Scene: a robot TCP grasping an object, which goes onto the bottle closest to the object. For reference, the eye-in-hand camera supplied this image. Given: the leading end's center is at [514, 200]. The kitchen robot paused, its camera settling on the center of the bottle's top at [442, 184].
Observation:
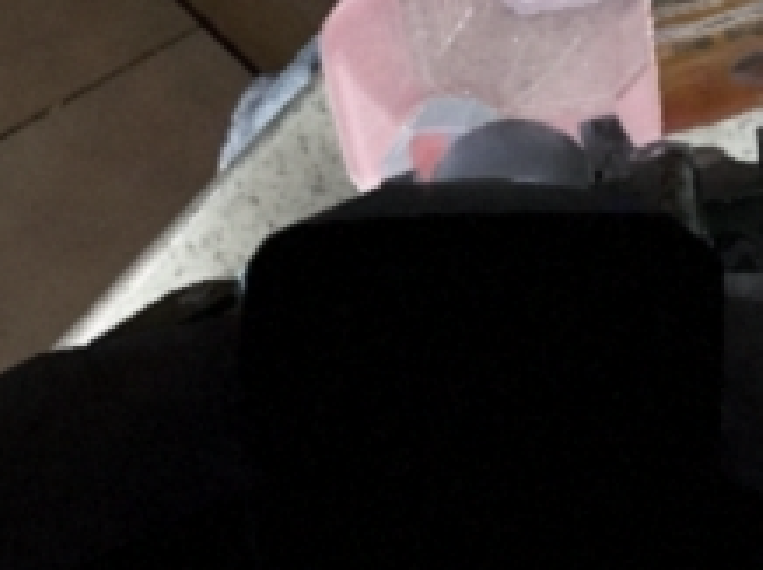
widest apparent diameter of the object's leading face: 176 px
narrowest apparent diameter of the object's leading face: 159 px
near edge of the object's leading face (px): [544, 122]
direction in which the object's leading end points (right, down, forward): [0.01, -0.34, 0.94]
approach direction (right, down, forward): [0.17, -0.34, 0.93]
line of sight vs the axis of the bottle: 25.6°
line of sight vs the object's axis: 24.4°
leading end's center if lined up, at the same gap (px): [426, 219]
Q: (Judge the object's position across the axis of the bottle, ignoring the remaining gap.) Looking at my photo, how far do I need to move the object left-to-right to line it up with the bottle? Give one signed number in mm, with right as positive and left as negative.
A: -14.3 mm
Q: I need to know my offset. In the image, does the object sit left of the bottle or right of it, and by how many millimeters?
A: Right of it, 14.3 mm
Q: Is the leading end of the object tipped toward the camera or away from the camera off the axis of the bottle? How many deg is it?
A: 3.0° away
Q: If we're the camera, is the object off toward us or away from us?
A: toward us
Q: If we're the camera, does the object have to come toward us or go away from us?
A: away from us
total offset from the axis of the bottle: 17.5 mm
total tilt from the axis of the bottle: 9.0°
